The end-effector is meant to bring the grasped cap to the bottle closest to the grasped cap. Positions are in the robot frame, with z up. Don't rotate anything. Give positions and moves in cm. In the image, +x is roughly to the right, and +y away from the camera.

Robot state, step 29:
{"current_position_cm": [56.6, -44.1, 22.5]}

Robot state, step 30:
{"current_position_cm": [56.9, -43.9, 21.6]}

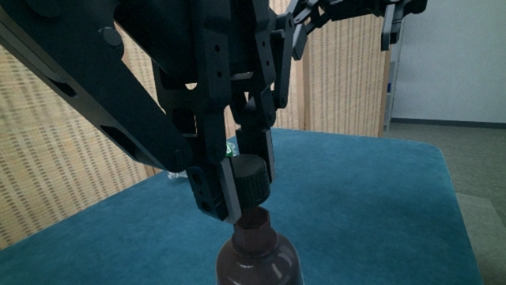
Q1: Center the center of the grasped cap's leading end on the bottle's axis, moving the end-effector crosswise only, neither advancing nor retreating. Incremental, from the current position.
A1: [0.2, 0.1, 0.0]
